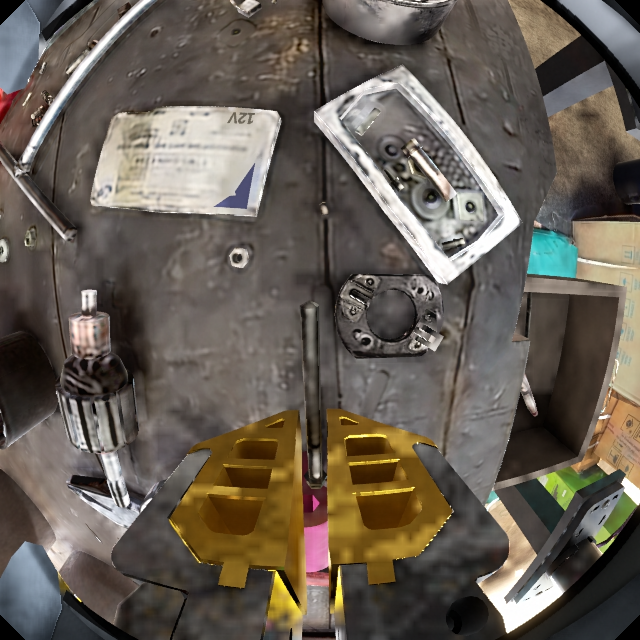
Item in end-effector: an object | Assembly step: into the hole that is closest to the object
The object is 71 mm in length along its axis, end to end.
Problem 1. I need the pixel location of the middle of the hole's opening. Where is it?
(305, 503)
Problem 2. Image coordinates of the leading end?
(315, 482)
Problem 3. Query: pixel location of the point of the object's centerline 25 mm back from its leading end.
(313, 436)
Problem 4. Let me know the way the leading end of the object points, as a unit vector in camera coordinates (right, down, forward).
[0.02, 0.93, 0.37]
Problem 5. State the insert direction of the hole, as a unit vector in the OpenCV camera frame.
[0.01, 0.98, 0.21]
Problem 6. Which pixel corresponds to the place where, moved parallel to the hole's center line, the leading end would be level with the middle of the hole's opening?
(316, 500)
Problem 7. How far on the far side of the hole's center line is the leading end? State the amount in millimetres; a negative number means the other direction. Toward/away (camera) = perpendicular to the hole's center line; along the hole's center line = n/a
1.5
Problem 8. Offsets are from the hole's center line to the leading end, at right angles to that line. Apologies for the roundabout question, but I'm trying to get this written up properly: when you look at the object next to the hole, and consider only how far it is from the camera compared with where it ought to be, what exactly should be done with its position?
Move it closer to the camera
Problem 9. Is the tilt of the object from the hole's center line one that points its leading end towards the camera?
No
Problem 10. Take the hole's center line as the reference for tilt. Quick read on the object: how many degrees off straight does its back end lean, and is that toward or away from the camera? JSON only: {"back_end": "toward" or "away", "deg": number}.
{"back_end": "toward", "deg": 10}
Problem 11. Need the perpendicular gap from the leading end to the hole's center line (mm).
4.7
